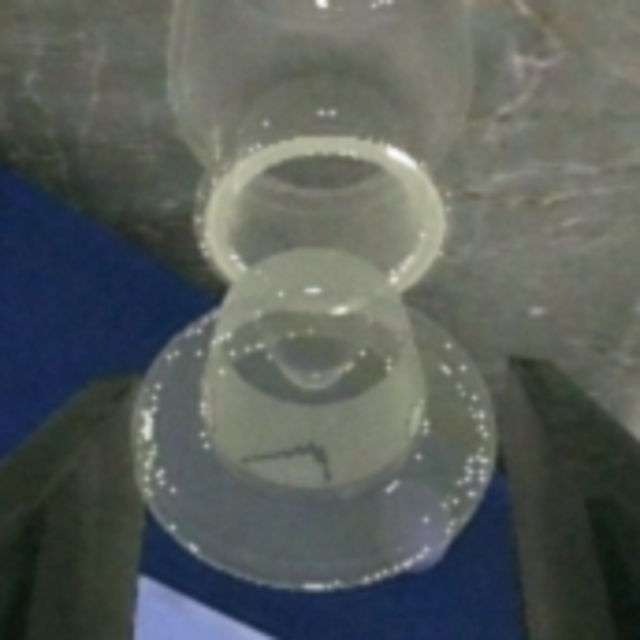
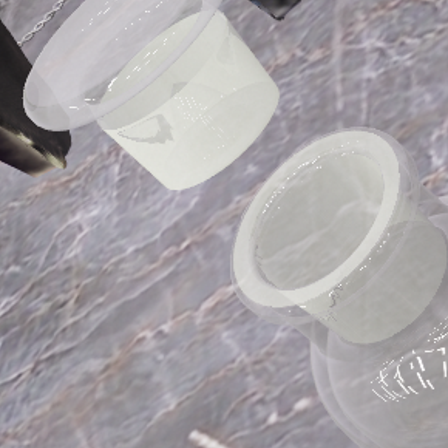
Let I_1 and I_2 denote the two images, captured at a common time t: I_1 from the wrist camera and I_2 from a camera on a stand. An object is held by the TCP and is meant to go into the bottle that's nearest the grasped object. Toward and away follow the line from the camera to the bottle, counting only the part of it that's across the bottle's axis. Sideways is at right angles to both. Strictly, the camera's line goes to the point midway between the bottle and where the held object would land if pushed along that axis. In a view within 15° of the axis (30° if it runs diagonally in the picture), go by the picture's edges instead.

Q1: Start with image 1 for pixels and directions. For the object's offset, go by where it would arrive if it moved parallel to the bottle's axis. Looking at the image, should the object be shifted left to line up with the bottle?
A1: No

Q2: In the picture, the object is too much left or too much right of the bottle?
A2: Too much left

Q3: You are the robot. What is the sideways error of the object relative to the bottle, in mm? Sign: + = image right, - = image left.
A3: -1.7 mm

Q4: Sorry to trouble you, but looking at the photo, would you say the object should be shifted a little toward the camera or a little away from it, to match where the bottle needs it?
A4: away

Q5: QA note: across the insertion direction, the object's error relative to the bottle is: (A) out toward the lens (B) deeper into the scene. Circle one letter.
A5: A

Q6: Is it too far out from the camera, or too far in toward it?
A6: Too far in toward the camera, 3.0 mm.

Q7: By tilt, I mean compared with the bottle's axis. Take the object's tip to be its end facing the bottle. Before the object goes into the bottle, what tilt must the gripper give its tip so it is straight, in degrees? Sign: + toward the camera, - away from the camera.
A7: +13.7°
